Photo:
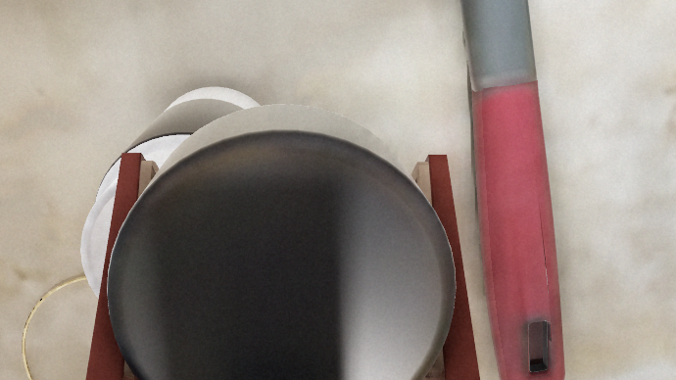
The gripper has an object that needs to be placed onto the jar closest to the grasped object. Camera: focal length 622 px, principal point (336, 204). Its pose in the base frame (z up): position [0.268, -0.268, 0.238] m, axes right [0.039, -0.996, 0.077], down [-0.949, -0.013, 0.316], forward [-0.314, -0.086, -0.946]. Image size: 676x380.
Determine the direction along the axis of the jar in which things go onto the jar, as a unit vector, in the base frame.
[0.00, 0.00, -1.00]
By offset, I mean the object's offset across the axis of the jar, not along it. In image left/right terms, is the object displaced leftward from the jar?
No
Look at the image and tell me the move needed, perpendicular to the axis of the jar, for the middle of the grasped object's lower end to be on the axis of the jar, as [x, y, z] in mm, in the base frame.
[-15.0, 24.5, 0.0]
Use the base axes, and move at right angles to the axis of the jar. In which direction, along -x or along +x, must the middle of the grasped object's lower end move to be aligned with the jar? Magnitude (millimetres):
15.0 mm -x
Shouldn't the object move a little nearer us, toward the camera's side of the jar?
No
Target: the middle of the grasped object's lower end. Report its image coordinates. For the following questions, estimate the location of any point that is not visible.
(285, 245)
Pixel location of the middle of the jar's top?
(175, 257)
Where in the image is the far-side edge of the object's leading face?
(252, 365)
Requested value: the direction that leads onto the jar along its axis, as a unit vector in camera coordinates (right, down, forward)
[-0.08, -0.32, 0.95]
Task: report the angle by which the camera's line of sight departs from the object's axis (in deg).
23
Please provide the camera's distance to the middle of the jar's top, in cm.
14.5 cm
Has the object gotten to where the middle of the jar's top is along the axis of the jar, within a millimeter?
No
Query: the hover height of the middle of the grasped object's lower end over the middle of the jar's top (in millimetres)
29.4
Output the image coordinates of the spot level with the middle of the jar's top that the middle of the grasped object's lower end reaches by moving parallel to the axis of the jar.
(285, 195)
